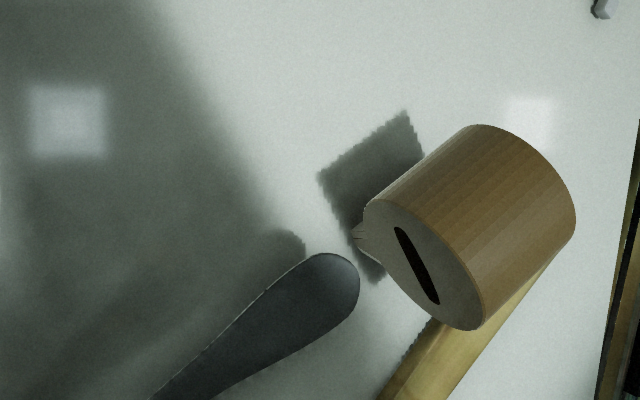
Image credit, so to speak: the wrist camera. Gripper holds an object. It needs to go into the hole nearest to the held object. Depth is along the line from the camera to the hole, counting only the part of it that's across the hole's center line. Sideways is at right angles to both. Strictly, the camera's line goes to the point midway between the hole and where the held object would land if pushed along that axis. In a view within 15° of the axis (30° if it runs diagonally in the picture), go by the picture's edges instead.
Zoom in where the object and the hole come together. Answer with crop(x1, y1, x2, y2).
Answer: crop(180, 40, 540, 400)
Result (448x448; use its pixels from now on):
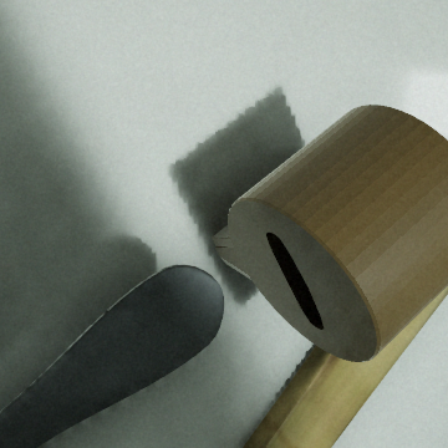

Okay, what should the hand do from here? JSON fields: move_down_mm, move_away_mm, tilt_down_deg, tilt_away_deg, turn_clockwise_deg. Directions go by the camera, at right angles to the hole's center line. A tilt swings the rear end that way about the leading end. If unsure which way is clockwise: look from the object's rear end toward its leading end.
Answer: {"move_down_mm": 10.5, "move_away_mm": -1.1, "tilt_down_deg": 4, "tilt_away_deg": -6, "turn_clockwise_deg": 0}

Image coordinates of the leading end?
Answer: (218, 284)

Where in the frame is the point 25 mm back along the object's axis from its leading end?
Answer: (123, 353)

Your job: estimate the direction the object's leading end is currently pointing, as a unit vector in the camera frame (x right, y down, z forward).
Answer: [0.81, -0.55, 0.22]

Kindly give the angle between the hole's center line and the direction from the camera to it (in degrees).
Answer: 67

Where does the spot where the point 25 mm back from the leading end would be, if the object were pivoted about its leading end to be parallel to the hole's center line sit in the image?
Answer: (129, 359)

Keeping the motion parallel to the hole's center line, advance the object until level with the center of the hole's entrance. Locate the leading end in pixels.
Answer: (263, 247)

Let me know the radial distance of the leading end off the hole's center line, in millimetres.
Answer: 10.6
